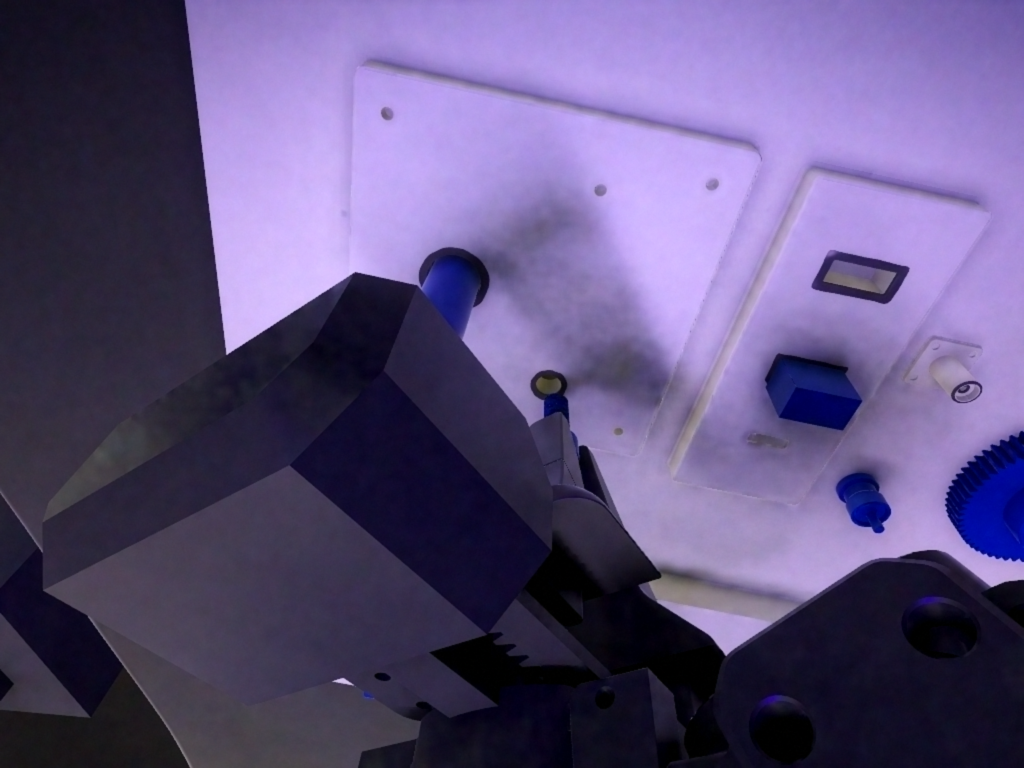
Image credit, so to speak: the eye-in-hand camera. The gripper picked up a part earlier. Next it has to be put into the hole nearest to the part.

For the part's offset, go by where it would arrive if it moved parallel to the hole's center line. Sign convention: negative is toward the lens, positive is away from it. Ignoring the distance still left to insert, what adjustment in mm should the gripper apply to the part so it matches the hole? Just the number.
-2.8
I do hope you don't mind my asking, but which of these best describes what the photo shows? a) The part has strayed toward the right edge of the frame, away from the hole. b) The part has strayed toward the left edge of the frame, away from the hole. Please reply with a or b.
a
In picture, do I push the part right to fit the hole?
No
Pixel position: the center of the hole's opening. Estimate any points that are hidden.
(548, 385)
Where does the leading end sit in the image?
(556, 401)
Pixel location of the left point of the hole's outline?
(535, 384)
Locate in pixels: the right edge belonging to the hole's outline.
(561, 386)
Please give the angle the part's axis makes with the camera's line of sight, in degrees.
38
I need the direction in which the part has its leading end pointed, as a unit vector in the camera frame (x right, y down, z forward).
[0.04, -0.59, 0.80]
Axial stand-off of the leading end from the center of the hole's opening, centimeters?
0.54 cm
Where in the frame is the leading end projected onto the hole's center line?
(547, 394)
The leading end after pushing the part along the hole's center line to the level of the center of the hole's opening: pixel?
(556, 392)
